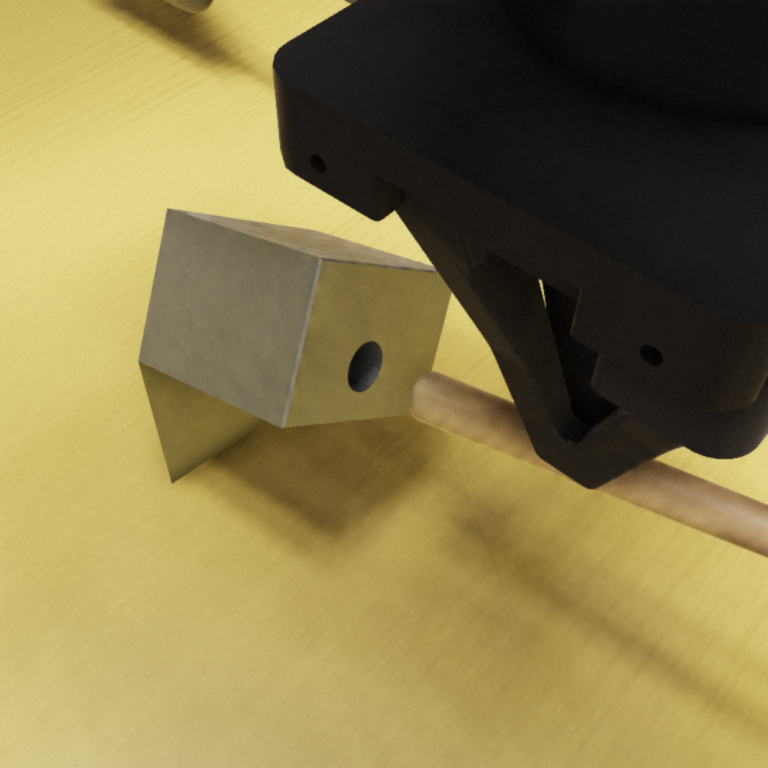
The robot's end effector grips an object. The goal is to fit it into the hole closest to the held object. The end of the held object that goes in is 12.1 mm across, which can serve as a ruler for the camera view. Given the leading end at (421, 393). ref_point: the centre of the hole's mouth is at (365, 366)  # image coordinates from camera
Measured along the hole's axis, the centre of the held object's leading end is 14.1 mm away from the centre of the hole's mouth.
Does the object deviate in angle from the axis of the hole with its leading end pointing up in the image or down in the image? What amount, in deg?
0°
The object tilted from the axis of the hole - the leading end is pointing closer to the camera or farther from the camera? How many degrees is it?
Farther, 1°
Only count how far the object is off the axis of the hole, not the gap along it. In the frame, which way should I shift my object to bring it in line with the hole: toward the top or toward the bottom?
top
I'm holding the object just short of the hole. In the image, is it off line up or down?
down
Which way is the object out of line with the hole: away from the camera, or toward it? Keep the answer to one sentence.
It is out of line away from the camera.
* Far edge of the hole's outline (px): (379, 372)
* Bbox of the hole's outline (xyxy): [347, 341, 382, 392]
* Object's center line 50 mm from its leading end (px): (613, 471)
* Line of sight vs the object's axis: 58°
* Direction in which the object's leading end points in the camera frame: [-0.77, -0.32, 0.56]
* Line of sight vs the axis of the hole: 55°
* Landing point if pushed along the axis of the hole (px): (374, 374)
